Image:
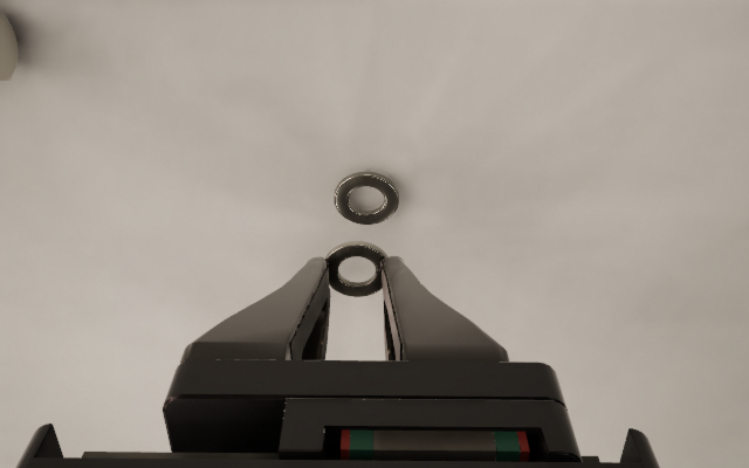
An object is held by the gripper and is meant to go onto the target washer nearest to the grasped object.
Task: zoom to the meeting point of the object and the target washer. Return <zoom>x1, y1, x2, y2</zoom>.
<zoom>220, 170, 410, 360</zoom>
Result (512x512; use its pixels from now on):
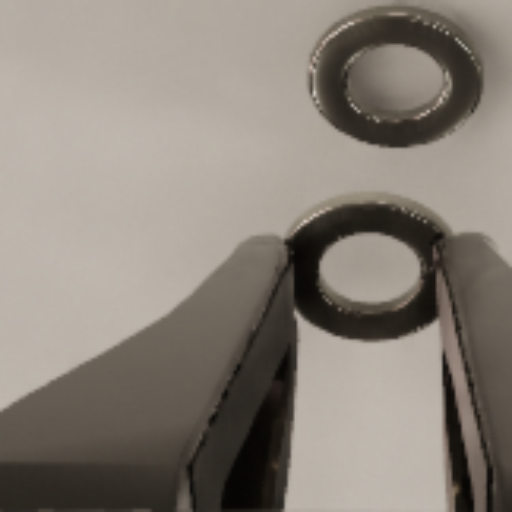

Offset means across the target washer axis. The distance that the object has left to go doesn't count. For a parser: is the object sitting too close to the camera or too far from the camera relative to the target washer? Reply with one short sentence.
It is too far from the camera.

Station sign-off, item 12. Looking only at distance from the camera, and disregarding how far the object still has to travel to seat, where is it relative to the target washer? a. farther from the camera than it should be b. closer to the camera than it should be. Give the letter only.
a

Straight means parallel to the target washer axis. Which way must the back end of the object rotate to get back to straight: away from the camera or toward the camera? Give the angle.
Away from the camera, 6°

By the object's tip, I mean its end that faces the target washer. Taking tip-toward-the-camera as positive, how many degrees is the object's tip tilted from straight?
-6 degrees
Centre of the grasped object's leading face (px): (370, 263)
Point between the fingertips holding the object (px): (370, 279)
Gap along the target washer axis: 19.8 mm
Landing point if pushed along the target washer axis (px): (376, 140)
